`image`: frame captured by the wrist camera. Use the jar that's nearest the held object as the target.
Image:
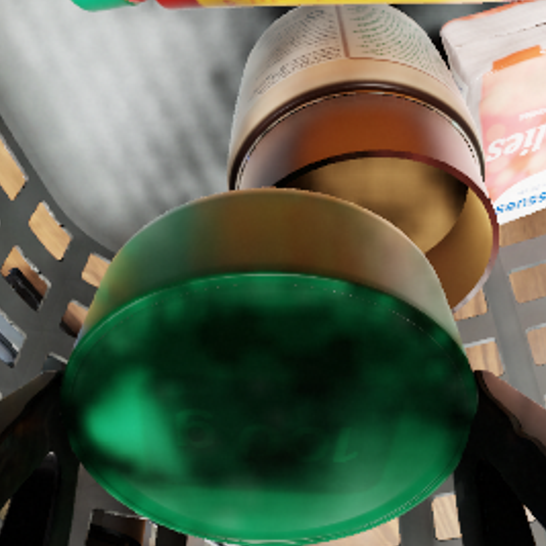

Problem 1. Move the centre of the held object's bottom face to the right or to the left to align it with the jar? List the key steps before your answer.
Leading end at [270, 348], jar at [368, 262]
Gap along the axis ≈ 23.8 mm
Pushed straight on, it lands at [273, 260]
Its miss has a component of 94.7 px to the left
Scale that way ≈ 4.62 px/mm
Offset = 94.7 / 4.62 = 20.5 mm
So: Right
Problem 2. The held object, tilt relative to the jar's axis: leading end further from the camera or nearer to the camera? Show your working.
If it were straight, the held object would be seen about 53° from end-on
It's seen about 41° from end-on
Its tail end leans 53 - 41 = 12° nearer to the camera, so its leading end points further from the camera
So: Further
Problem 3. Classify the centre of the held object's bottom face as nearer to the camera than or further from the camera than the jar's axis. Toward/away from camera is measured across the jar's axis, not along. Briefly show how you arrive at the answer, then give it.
Leading end at [270, 348], jar at [368, 262]
Gap along the axis ≈ 23.8 mm
Pushed straight on, it lands at [273, 260]
Its miss has a component of 6.5 px nearer to the camera
Scale that way ≈ 3.26 px/mm
Offset = 6.5 / 3.26 = 2.0 mm
So: Nearer
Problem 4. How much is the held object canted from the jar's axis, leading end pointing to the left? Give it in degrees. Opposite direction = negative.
+2
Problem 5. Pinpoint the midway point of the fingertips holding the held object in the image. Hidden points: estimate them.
[268, 406]
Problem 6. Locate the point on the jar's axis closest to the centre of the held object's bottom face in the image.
[379, 349]
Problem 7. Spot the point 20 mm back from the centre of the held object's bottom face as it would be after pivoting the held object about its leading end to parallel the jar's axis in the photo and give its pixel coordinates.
[266, 441]
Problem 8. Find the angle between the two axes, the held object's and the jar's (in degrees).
12°
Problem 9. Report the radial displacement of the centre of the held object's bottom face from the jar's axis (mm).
20.6 mm
